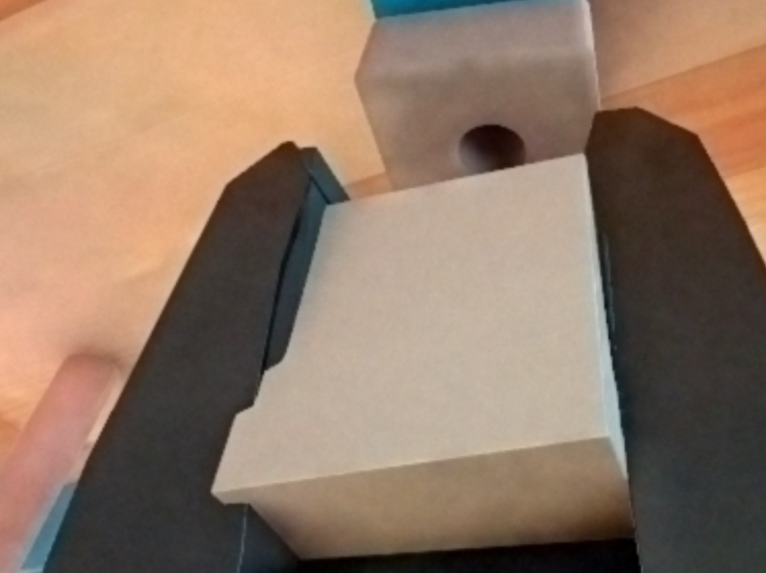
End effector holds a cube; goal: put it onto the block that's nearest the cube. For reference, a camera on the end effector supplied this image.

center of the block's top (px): (490, 151)
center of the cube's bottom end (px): (481, 273)
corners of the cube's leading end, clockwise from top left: (300, 210), (583, 152), (635, 326), (403, 364)
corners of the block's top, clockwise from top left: (346, 73), (594, 43), (613, 218), (407, 239)
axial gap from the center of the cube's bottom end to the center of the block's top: 20.9 mm
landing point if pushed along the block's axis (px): (491, 152)
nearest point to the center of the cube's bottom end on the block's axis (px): (480, 271)

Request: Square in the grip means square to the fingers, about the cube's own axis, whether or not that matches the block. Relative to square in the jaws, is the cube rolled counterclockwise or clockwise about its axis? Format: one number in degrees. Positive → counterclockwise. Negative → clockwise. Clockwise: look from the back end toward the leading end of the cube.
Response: 6

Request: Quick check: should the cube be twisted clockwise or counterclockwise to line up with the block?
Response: clockwise

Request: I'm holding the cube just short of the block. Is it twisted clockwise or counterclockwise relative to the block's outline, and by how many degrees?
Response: Counterclockwise, 7 degrees.

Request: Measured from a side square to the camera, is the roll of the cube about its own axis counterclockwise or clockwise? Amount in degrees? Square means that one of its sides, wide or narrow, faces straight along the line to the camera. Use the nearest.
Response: counterclockwise, 20°
